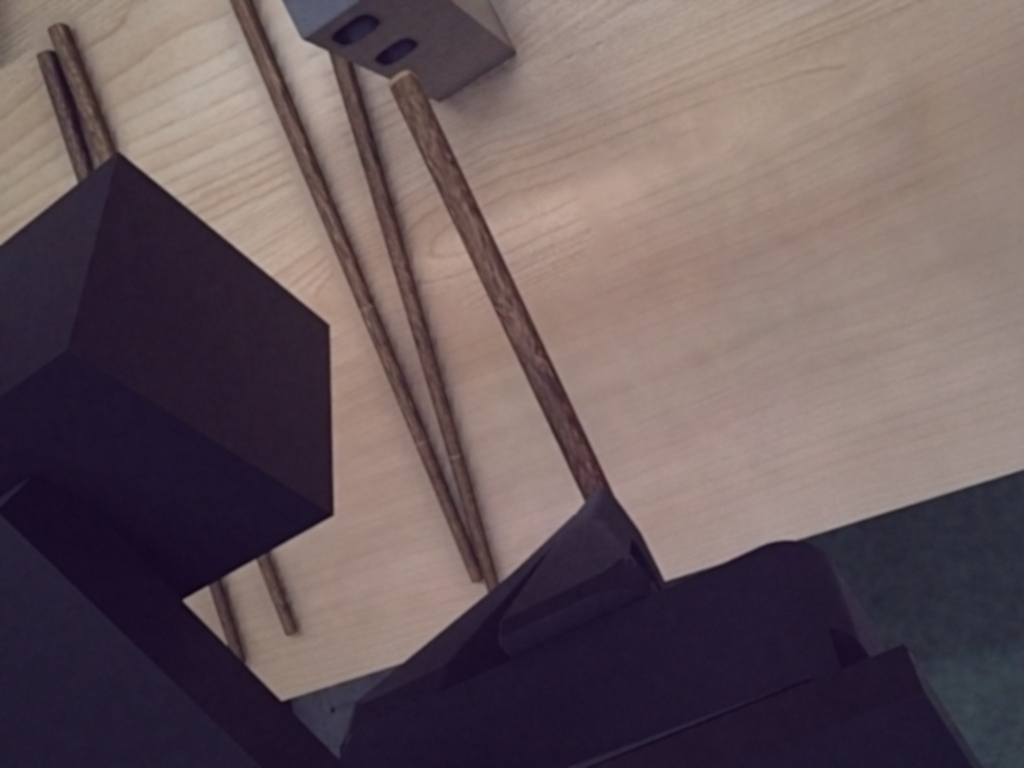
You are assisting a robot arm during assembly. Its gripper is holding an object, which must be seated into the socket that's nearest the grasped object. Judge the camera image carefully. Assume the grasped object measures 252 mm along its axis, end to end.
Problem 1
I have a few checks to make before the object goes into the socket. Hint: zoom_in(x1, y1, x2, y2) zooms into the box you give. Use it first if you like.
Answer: zoom_in(310, 0, 560, 250)
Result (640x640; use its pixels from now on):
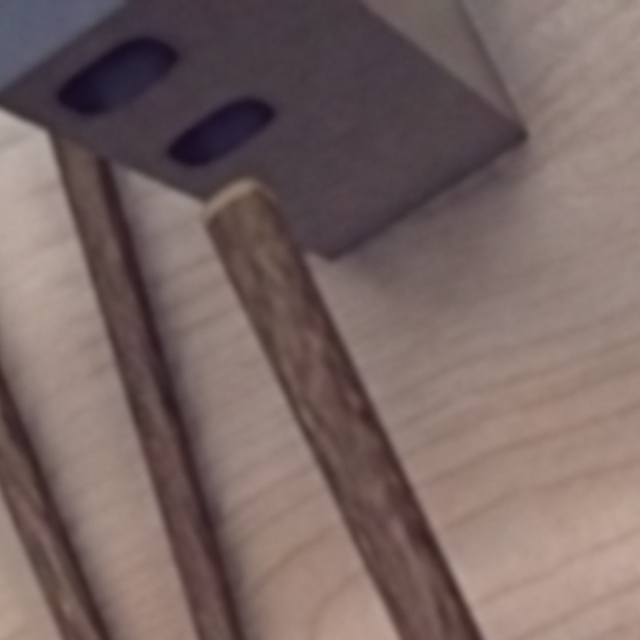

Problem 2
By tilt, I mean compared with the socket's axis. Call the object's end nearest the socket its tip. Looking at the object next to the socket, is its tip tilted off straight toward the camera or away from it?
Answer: Its tip is tilted off away from the camera.

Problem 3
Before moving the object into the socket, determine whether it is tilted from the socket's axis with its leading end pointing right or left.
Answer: Right

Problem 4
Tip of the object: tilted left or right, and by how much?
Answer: Right by 1.7°
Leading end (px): (237, 205)
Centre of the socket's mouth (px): (118, 77)
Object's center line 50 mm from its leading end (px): (426, 610)
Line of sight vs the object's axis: 52.2 degrees
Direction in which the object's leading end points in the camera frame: [-0.39, -0.86, 0.32]
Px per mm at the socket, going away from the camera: 4.2
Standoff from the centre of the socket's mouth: 16.9 mm
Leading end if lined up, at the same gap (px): (194, 227)
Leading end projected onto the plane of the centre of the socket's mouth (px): (161, 55)
